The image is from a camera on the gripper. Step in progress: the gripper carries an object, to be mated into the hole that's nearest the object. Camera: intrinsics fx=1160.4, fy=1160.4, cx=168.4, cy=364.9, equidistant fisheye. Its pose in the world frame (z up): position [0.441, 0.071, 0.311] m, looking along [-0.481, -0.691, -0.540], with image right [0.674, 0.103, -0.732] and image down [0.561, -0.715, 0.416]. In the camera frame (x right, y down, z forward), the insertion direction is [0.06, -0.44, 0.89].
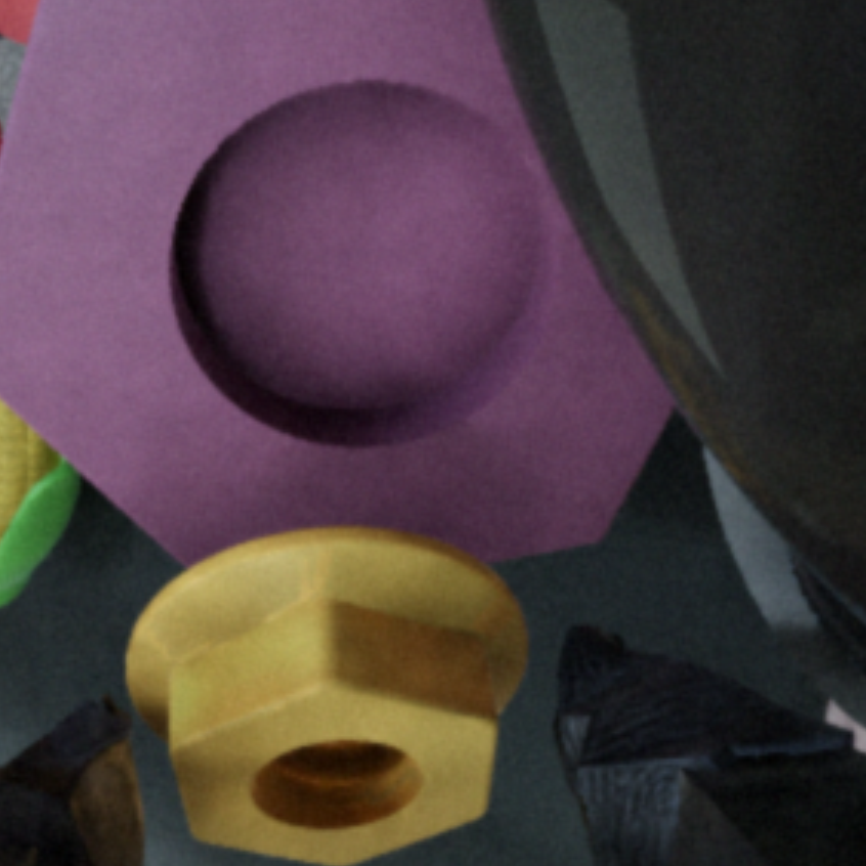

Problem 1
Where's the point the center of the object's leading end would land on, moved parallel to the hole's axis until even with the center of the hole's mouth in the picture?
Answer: [316, 516]
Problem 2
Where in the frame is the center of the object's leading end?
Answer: [327, 660]
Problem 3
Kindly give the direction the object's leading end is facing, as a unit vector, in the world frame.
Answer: [-0.71, -0.11, -0.70]
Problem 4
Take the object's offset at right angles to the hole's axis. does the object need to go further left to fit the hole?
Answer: no
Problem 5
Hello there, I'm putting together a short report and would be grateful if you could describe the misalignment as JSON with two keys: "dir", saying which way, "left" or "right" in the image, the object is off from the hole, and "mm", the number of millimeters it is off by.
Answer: {"dir": "left", "mm": 8}
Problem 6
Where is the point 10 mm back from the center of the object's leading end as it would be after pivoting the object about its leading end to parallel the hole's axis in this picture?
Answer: [333, 742]
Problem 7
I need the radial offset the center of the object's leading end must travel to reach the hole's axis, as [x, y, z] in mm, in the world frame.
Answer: [-5.4, 25.5, -5.6]
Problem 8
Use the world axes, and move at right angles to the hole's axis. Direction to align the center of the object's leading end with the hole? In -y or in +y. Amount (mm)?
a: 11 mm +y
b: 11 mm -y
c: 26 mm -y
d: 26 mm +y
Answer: d
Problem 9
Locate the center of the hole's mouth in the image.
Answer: [367, 275]
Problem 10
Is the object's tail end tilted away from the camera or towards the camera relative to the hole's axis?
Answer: away
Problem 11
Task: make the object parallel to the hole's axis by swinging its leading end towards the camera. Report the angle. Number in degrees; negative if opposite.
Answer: -12
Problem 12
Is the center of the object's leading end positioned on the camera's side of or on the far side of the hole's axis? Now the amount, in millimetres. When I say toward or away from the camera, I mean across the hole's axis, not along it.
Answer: far side, 25 mm
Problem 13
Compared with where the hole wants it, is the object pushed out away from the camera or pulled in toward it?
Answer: Pushed out
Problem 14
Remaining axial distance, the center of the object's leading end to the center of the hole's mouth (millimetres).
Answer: 23 mm
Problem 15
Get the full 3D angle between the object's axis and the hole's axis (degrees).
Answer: 12°
